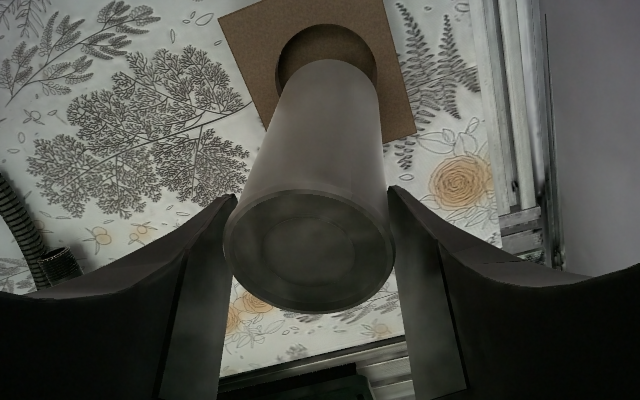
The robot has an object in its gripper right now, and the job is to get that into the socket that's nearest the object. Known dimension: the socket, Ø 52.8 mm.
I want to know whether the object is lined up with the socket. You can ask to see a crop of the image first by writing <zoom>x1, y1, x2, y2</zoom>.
<zoom>130, 0, 510, 380</zoom>
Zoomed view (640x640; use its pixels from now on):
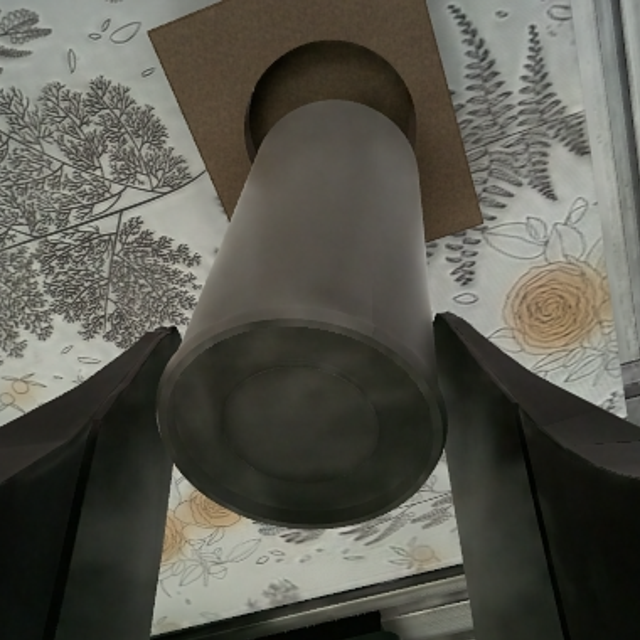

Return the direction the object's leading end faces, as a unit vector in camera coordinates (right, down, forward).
[0.08, -0.58, 0.81]

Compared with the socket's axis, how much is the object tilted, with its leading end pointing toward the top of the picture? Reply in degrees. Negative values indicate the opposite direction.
8

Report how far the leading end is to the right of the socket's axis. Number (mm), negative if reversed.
1.6

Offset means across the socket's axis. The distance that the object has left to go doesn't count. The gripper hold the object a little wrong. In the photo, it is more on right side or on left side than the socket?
Right side

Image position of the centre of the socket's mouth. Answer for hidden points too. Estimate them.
x=330, y=133

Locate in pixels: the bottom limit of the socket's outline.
x=329, y=216

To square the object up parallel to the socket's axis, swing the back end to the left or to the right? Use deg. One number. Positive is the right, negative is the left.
5

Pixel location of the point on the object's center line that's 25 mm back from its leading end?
x=330, y=216

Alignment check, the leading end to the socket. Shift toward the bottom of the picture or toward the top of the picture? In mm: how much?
12.8 mm up

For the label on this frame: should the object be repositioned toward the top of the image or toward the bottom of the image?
Top

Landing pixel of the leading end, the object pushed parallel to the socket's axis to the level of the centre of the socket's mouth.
x=335, y=174

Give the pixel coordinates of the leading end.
x=335, y=180

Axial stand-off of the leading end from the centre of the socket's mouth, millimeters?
Can't tell exactly from nearly end-on: about 1 to 25 mm. A side view would help.

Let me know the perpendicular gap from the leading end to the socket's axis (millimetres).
12.9
